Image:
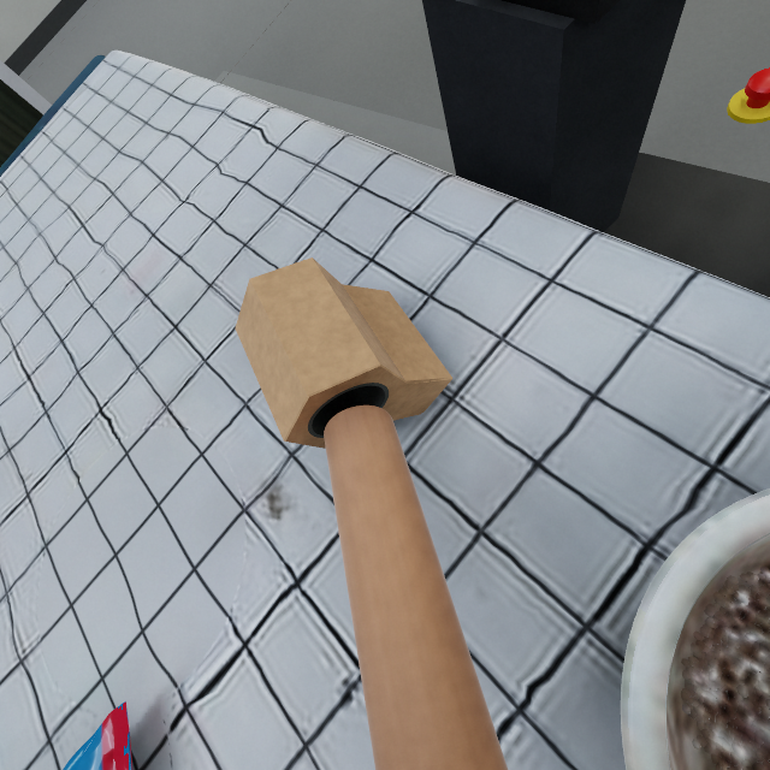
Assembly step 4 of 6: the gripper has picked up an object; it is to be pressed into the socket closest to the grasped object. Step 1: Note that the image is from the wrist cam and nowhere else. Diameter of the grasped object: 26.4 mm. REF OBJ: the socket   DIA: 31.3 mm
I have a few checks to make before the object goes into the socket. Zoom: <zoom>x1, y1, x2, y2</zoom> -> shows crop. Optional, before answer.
<zoom>260, 280, 720, 740</zoom>
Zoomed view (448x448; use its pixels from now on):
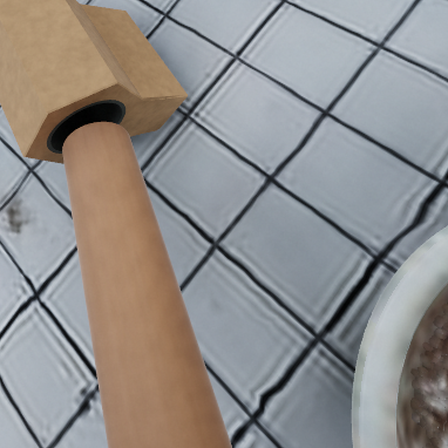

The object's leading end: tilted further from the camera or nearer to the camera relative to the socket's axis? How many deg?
17 degrees further

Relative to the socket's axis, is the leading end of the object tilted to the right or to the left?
right

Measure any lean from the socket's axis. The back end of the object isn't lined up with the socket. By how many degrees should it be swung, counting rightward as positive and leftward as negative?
+12°
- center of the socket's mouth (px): [87, 128]
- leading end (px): [96, 144]
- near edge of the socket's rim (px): [78, 111]
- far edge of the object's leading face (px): [104, 163]
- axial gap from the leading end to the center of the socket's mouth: 8.9 mm
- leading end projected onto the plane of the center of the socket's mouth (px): [86, 126]
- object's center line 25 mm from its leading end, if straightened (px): [127, 201]
